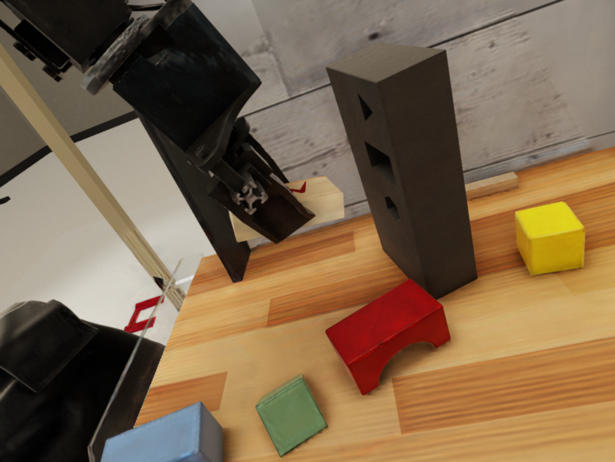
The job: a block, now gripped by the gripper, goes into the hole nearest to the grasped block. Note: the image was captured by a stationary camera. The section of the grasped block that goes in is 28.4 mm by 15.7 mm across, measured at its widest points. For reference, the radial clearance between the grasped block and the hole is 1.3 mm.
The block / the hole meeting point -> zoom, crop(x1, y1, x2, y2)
crop(200, 40, 460, 300)
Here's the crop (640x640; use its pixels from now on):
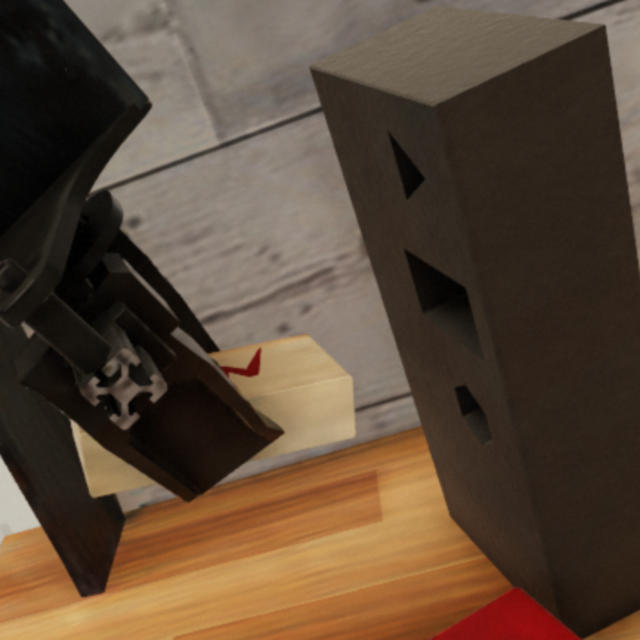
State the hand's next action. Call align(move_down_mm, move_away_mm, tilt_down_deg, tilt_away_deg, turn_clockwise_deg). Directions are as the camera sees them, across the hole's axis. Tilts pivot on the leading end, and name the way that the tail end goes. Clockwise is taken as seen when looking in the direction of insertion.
align(-5.5, -7.8, 14, 8, 1)
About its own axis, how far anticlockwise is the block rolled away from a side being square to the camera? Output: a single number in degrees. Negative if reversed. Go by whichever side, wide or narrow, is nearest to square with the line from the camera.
-25.7
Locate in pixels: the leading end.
[332, 383]
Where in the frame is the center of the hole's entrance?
[442, 302]
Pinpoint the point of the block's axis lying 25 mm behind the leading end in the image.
[229, 403]
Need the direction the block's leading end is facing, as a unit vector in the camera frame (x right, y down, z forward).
[0.95, -0.21, 0.22]
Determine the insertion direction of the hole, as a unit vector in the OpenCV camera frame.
[0.89, -0.44, 0.07]
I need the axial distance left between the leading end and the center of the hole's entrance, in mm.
29.4
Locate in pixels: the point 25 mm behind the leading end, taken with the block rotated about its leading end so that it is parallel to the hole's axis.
[236, 430]
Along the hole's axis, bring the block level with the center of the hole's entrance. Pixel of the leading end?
[443, 328]
